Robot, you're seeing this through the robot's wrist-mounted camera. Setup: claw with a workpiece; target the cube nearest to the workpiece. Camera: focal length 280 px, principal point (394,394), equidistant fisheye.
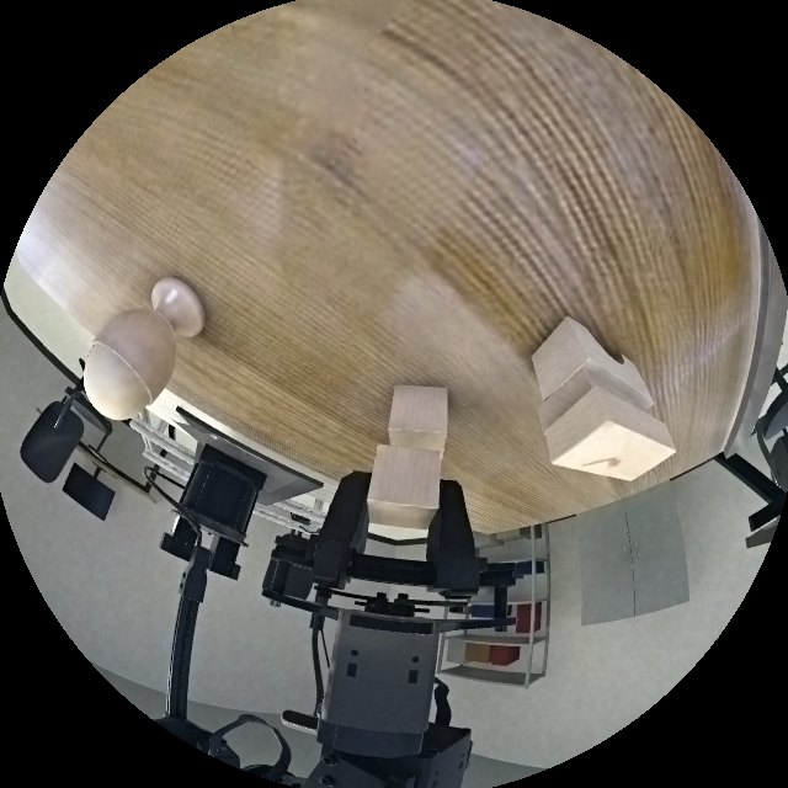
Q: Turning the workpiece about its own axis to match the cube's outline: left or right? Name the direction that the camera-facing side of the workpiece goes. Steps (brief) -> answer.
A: Across its leading end, its midline runs from (377,459) to (435,466)
Matched to the cube, that would run from (378,460) to (435,464)
So it's rolled about 6° right
Final answer: left
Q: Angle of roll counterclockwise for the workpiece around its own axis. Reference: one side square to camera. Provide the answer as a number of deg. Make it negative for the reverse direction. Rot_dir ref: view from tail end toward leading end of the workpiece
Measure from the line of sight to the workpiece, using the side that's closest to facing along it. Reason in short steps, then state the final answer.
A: Across its leading end, its midline runs from (377,459) to (435,466)
Square to the camera, that would run from (377,459) to (435,465)
So it's rolled about 2° clockwise
Final answer: -2
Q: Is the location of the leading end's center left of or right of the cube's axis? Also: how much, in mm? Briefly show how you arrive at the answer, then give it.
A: Leading end at (406,462), cube at (417,445)
Gap along the axis ≈ 13.5 mm
Pushed straight on, it lands at (409,439)
Its miss has a component of 8.5 px left
Scale that way ≈ 1.88 px/mm
Offset = 8.5 / 1.88 = 4.5 mm
Final answer: 4.5 mm left
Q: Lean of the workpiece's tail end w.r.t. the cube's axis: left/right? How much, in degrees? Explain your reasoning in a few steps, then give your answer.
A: Leading end at (406,462)
20 mm back along its center line: (402,499)
If it were straight, that would be at (402,500)
The difference has a component of 0.3 px right
At about 2.17 px/mm, that's 0.3 / 2.17 = 0.1 mm
Its tail end leans asin(0.1 / 20) = 0° that way
Final answer: 0°
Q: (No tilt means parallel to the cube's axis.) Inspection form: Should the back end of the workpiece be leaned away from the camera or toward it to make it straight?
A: The back end should be leaned 5° away from the camera.
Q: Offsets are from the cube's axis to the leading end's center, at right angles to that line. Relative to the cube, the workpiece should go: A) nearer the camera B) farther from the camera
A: B
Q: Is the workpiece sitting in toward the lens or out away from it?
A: in
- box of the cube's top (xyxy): [387, 428, 447, 460]
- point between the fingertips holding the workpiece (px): (404,482)
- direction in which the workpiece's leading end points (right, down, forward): [0.12, -0.70, 0.71]
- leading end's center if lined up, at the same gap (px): (415,468)
